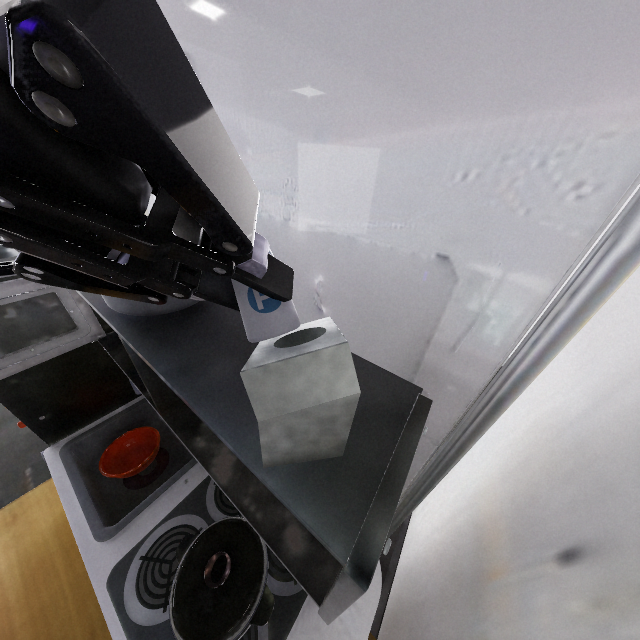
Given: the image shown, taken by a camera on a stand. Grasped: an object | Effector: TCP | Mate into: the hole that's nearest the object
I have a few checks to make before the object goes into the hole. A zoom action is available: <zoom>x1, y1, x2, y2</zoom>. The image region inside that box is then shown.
<zoom>170, 220, 360, 410</zoom>
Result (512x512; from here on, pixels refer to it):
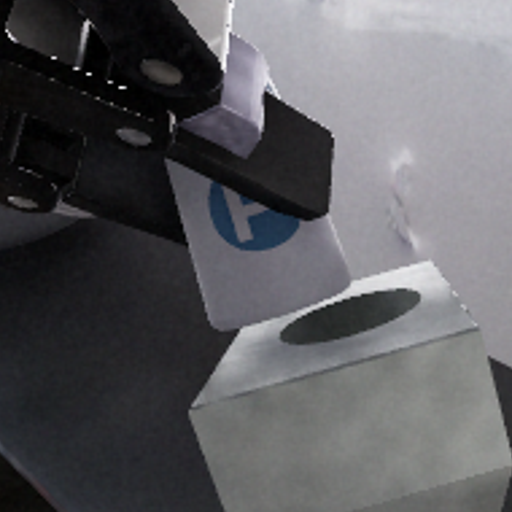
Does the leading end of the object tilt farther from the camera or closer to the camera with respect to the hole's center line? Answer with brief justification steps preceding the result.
If it were straight, the object would be seen about 78° from end-on
It's seen about 85° from end-on
Its tail end leans 85 - 78 = 7° farther from the camera, so its leading end points closer to the camera
Final answer: Closer
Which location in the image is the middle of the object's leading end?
x=286, y=308
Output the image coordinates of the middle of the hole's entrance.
x=350, y=314
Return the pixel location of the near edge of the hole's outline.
x=360, y=333
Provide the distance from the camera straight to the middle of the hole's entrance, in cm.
14.5 cm
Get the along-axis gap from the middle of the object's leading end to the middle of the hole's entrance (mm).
5.5
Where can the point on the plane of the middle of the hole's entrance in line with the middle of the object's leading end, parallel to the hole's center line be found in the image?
x=293, y=330
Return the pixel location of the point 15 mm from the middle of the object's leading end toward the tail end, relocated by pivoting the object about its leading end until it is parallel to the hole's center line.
x=267, y=249
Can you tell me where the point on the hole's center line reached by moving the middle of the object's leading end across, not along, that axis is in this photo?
x=344, y=292
